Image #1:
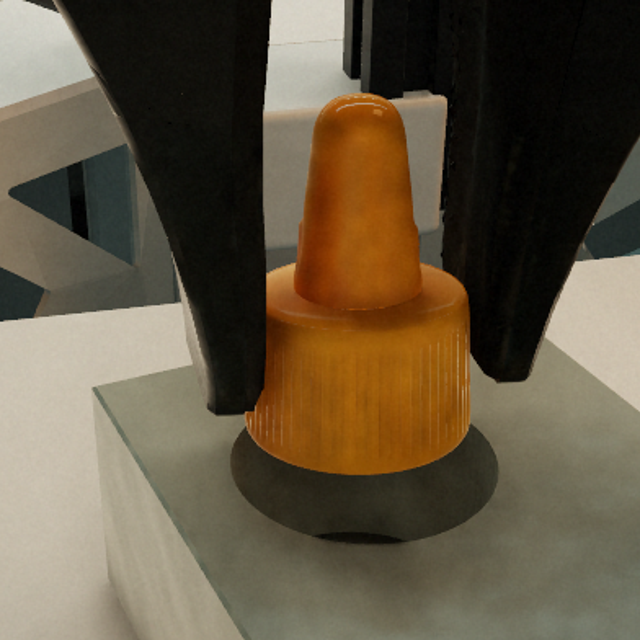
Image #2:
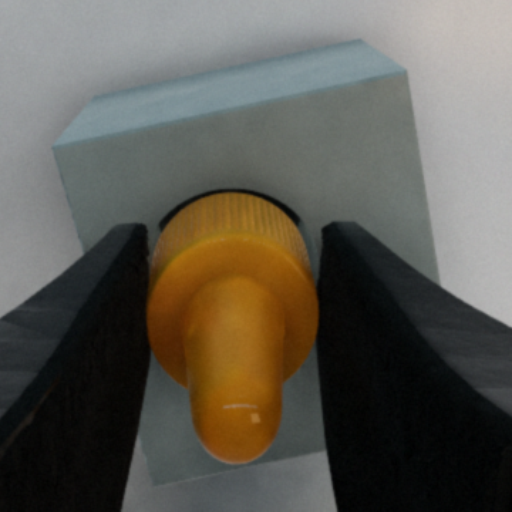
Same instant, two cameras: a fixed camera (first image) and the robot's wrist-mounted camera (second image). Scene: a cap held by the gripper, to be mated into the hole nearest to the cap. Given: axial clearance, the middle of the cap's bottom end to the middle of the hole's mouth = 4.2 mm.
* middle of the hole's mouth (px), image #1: (363, 460)
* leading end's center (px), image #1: (356, 421)
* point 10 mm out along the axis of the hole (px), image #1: (365, 400)
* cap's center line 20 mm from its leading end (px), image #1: (357, 288)
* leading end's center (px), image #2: (230, 266)
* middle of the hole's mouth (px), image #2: (231, 271)
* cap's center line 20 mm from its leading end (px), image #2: (232, 321)
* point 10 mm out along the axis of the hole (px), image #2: (231, 300)
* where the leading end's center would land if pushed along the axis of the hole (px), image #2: (230, 255)
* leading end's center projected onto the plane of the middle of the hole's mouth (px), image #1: (355, 445)
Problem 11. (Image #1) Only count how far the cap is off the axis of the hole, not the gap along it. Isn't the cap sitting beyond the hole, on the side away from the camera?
Yes
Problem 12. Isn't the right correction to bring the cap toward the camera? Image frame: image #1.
Yes
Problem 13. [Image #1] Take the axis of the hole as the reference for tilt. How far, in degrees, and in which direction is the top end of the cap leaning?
2° to the left
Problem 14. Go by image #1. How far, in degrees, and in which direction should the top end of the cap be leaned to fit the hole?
2° to the right
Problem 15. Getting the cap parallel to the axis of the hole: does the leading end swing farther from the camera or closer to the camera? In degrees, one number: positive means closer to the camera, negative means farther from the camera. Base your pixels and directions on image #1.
-6
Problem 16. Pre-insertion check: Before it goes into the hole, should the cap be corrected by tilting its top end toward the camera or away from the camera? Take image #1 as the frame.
Its top end should be tilted 6° toward the camera.
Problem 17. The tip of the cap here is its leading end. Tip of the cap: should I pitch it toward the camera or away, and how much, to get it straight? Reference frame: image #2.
Toward, 7°
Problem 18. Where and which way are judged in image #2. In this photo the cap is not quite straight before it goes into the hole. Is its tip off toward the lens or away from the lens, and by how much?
Away from the lens, 7°
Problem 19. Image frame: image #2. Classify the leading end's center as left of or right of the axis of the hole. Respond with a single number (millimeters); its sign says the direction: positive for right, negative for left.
-0.1
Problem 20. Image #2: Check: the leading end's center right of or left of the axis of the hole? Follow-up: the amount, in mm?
0.1 mm left
